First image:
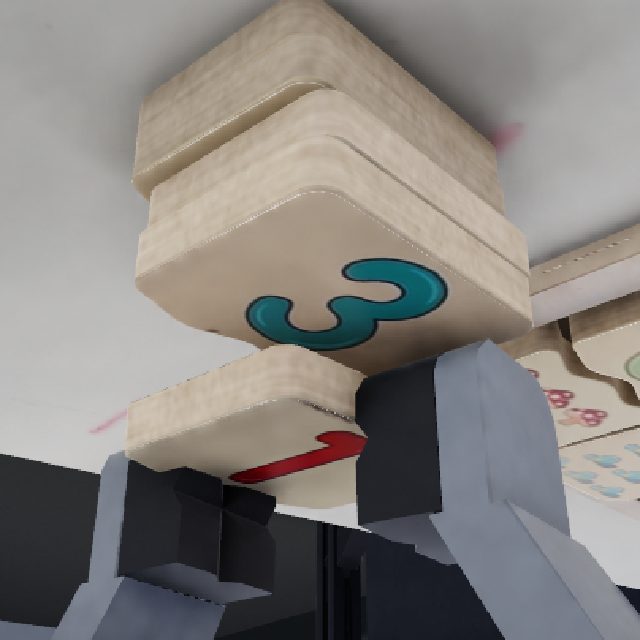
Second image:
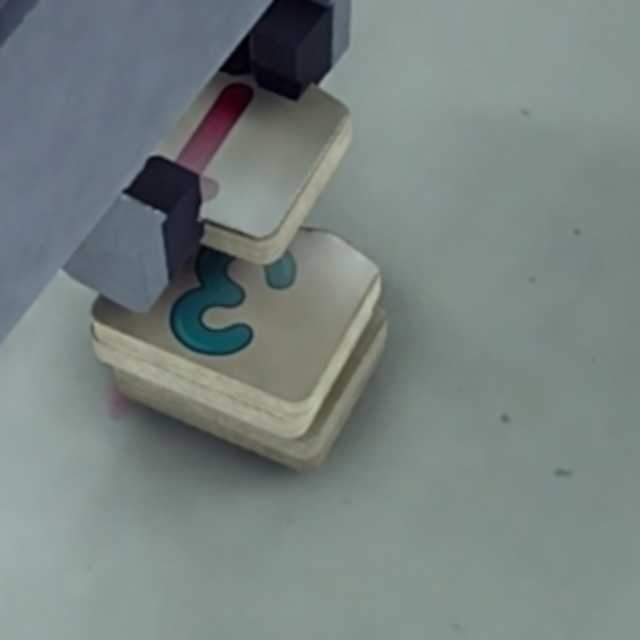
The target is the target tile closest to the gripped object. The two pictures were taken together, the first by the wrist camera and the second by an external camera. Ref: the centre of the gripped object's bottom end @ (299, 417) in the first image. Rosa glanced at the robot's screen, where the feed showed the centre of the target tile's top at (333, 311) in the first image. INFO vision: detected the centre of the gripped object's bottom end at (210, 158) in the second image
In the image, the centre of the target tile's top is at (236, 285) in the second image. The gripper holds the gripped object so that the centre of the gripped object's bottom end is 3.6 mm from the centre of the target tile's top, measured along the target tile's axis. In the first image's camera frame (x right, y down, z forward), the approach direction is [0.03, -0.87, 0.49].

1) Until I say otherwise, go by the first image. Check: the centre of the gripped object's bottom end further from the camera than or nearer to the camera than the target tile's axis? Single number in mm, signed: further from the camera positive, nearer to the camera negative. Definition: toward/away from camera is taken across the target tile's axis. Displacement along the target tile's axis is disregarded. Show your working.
The first image: leading end at (299, 417), target tile at (333, 311)
The second image: leading end at (210, 158), target tile at (236, 285)
Let g be the gap along the axis, d the offset away from the first image's camera, and s the offset to the right in the first image
s ≈ -3.7 mm
In the first image it looks 12.7 mm out along the axis: 0.88 g + 0.48 d + 0.01 s = 12.7
In the second image it looks 18.8 mm out along the axis: 0.55 g + 0.8 d - 0.24 s = 18.8
Solving: g = 3.6 mm, d = 19.9 mm
So: 19.9
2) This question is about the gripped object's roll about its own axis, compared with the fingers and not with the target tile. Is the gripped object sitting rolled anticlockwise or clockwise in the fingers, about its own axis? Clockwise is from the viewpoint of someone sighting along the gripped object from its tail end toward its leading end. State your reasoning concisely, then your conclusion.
Across its leading end, its midline runs from (217, 445) to (394, 386)
Square in the fingers, that would run from (211, 442) to (400, 389)
So it's rolled about 5° anticlockwise
So: anticlockwise
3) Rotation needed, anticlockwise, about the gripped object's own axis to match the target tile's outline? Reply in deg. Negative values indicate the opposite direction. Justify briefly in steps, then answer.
Across its leading end, its midline runs from (217, 445) to (394, 386)
Matched to the target tile, that would run from (219, 445) to (392, 385)
So it's rolled about 1° clockwise
So: 1
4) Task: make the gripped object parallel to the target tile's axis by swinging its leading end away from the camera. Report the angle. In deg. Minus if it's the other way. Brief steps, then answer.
Leading end at (299, 417)
10 mm back along its center line: (302, 499)
If it were straight, that would be at (298, 498)
The difference has a component of 1.1 px further from the camera
At about 2.7 px/mm, that's 1.1 / 2.7 = 0.4 mm
Its tail end leans asin(0.4 / 10) = 2° that way, so its leading end points nearer to the camera
So: 2
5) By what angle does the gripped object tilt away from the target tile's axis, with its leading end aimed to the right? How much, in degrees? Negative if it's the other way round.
-3
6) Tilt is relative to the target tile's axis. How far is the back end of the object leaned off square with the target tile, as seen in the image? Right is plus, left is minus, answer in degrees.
3°
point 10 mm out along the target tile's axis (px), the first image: (333, 400)
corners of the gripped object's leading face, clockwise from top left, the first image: (108, 411), (286, 338), (480, 424), (308, 473)
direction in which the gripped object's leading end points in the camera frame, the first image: [-0.02, -0.89, 0.46]
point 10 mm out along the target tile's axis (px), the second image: (233, 245)
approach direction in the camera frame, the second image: [0.15, 0.42, 0.90]
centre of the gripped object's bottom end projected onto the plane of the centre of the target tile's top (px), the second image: (212, 173)
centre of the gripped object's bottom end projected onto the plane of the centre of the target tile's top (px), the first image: (299, 390)
